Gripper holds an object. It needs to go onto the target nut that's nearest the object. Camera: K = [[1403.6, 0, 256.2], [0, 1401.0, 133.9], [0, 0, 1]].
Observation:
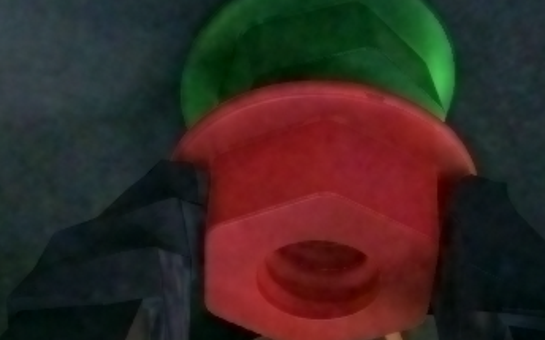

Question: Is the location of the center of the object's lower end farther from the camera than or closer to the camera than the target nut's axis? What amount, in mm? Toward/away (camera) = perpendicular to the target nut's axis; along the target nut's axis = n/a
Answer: Closer, 1.5 mm

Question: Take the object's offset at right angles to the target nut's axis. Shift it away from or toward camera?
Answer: Away

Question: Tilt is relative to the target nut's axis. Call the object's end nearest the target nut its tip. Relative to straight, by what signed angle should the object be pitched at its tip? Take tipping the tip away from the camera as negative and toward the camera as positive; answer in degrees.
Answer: -8°

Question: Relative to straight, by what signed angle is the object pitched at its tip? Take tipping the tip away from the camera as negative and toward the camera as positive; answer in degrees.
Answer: +8°
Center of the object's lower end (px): [321, 188]
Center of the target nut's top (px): [335, 143]
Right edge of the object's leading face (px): [477, 171]
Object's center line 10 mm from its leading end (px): [319, 257]
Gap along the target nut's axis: 9.3 mm
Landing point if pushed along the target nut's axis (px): [309, 139]
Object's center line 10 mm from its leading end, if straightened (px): [335, 245]
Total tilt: 14 degrees
